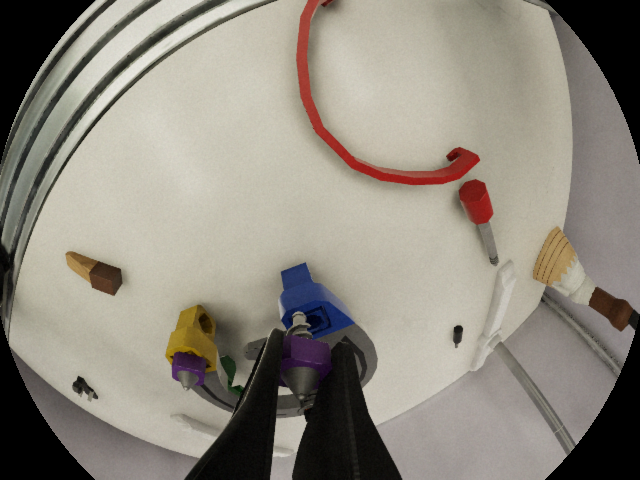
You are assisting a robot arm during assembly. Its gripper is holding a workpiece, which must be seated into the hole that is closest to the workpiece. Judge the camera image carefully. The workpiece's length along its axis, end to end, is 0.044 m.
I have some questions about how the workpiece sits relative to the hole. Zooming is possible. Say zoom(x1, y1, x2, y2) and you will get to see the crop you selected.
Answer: zoom(230, 250, 370, 390)
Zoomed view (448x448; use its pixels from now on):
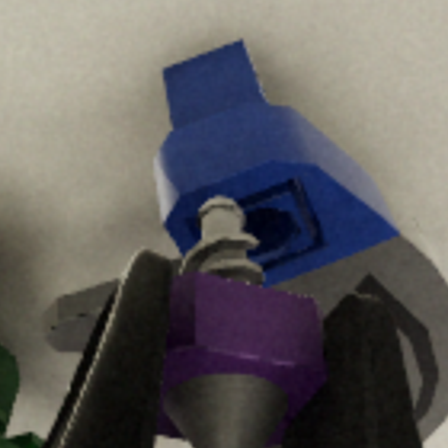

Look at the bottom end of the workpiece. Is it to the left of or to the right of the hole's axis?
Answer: Left

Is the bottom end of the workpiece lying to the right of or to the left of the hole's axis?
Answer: Left

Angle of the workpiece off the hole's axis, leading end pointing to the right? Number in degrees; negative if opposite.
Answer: 8.5

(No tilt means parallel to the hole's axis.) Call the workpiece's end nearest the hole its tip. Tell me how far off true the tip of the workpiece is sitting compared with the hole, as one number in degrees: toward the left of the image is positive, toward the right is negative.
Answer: -8.5°

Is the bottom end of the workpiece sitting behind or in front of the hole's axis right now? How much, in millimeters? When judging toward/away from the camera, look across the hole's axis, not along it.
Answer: 17 mm in front

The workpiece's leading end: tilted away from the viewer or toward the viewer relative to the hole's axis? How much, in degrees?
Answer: 3.6° away

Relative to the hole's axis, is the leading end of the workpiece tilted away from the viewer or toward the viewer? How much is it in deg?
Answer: 3.6° away

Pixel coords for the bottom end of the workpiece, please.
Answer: [220, 208]

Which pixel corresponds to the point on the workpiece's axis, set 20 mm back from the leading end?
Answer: [223, 313]

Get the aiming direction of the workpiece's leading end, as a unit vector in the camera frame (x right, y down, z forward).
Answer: [-0.09, -0.42, 0.90]

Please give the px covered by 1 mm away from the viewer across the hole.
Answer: 3.7

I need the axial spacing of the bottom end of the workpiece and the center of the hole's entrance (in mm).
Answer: 7

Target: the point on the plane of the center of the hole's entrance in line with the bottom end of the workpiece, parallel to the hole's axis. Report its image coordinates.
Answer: [212, 175]

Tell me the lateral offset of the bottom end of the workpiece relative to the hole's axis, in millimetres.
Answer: 18
